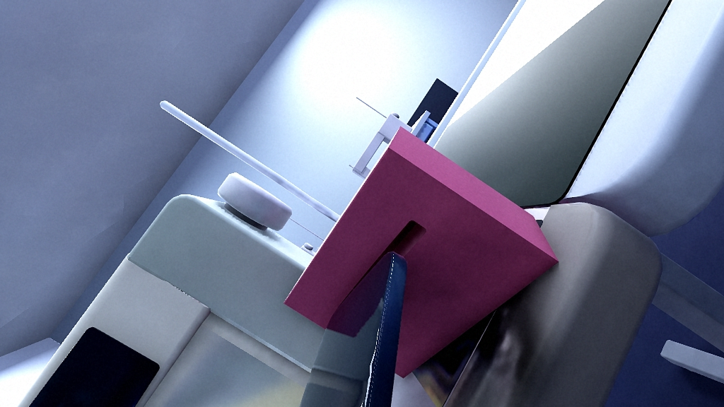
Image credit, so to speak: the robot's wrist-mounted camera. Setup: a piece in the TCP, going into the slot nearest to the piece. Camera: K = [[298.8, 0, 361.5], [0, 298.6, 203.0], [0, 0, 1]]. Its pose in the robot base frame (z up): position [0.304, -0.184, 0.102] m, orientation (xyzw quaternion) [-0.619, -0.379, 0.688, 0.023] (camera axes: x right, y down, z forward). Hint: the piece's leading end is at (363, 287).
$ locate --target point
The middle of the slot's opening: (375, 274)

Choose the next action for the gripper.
Swing the piece's rear end 3.8° to the left and 9.0° nearer to the camera, pivoting on its leading end. Shift the piece 4 mm to the right and 3 mm nearer to the camera. Then guide it straight in.
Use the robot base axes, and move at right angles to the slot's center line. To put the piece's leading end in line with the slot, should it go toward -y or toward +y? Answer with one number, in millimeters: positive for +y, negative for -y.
5
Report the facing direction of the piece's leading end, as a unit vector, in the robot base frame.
[-0.99, 0.13, 0.11]
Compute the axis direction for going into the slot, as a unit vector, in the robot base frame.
[-1.00, 0.00, 0.00]
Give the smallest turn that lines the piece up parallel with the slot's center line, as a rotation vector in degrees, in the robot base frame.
[0, -6, 7]
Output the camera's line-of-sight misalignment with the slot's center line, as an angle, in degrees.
41.1°
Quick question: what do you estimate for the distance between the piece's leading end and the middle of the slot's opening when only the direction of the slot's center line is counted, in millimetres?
9 mm
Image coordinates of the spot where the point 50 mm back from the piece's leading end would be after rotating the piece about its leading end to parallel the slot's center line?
(335, 369)
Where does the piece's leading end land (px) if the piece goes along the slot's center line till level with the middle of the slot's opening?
(367, 276)
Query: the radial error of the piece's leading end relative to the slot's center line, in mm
6 mm
